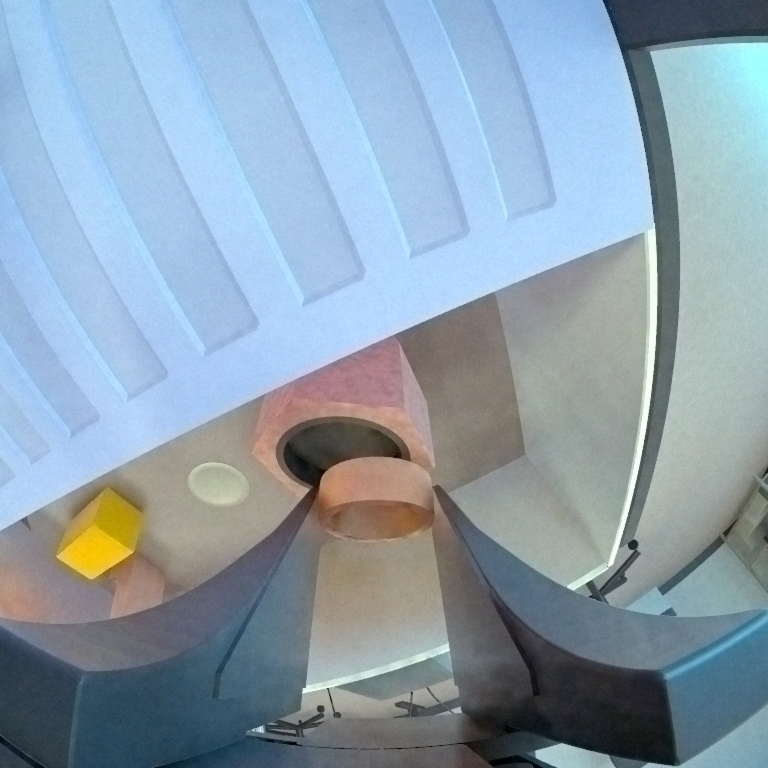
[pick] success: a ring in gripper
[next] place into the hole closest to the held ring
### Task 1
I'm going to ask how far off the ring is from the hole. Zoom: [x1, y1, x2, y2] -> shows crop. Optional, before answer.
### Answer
[230, 310, 540, 620]
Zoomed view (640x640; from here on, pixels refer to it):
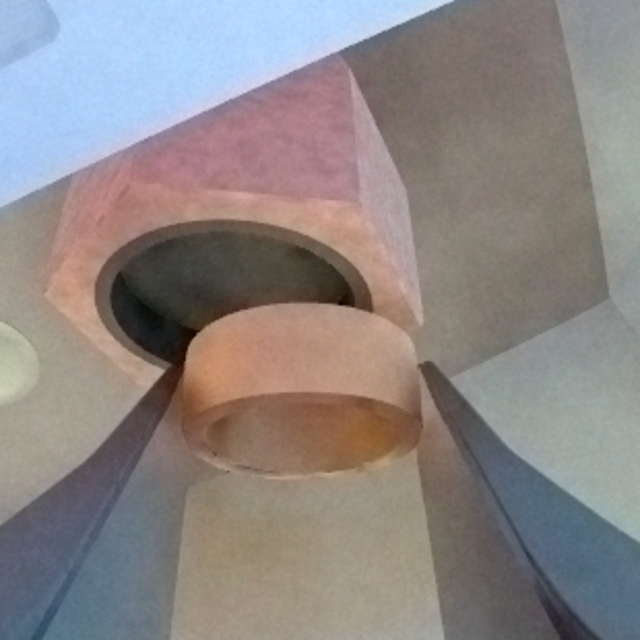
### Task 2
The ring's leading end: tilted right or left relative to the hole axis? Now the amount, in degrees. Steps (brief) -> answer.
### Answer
Leading end at [301, 360]
10 mm back along its center line: [301, 411]
If it were straight, that would be at [301, 409]
The difference has a component of 0.6 px right
At about 5.85 px/mm, that's 0.6 / 5.85 = 0.1 mm
Its back end leans asin(0.1 / 10) = 1° that way, so its leading end points left
=> Left, 1 deg
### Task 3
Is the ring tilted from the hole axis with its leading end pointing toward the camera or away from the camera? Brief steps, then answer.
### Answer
If it were straight, the ring would be seen about 58° from end-on
It's seen about 63° from end-on
Its back end leans 63 - 58 = 5° away from the camera, so its leading end points toward the camera
=> Toward
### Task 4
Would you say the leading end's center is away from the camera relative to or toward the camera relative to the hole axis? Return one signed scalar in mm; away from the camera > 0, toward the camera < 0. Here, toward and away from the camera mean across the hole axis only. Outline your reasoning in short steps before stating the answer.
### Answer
Leading end at [301, 360], hole at [232, 313]
Gap along the axis ≈ 2.7 mm
Pushed straight in, it lands at [301, 348]
Its miss has a component of 32.2 px away from the camera
Scale that way ≈ 3.2 px/mm
Offset = 32.2 / 3.2 = 10.1 mm
=> 10.1
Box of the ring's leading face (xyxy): [187, 301, 414, 406]
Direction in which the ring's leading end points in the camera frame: [-0.02, -0.73, 0.68]
